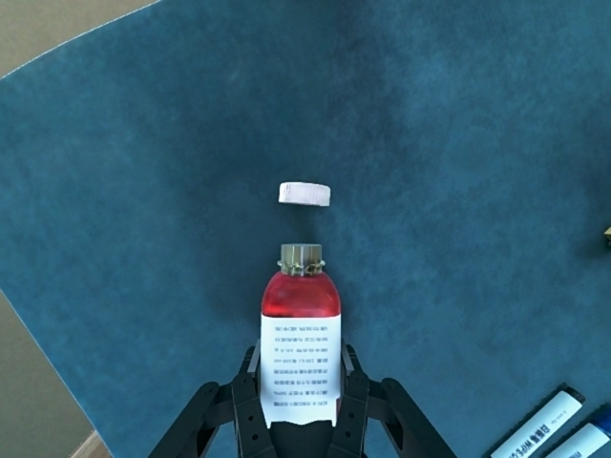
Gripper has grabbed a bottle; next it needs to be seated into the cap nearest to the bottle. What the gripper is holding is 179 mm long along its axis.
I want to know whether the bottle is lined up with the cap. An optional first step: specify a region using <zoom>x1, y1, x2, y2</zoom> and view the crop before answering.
<zoom>190, 140, 430, 380</zoom>
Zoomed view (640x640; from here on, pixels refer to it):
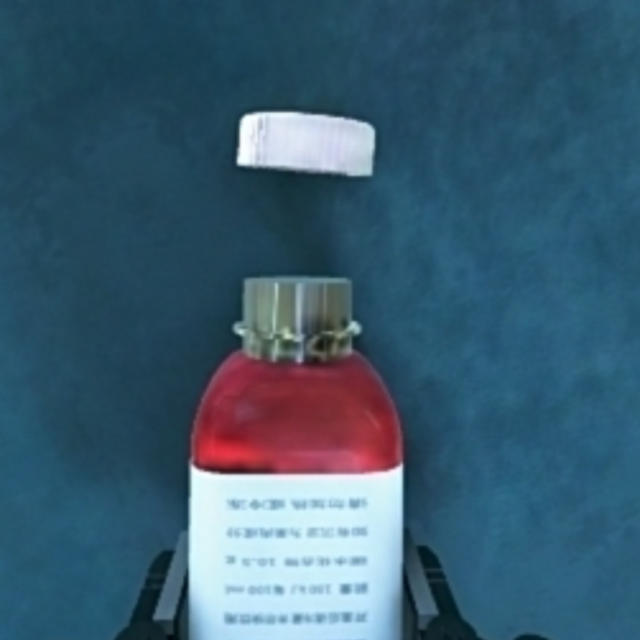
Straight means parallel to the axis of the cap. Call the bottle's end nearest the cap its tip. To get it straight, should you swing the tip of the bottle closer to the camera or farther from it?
closer
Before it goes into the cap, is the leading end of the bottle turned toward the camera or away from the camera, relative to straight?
away
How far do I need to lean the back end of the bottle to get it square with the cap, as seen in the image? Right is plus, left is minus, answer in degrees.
-4°
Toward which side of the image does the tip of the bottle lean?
Left
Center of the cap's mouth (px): [304, 170]
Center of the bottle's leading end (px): [297, 279]
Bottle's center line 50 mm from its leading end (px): [296, 443]
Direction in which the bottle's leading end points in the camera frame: [0.01, -1.00, 0.02]
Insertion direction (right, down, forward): [0.08, -0.99, -0.10]
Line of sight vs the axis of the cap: 88°
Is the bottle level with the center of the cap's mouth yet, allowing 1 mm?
No
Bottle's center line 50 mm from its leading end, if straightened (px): [285, 434]
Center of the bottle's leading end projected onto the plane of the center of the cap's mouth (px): [306, 170]
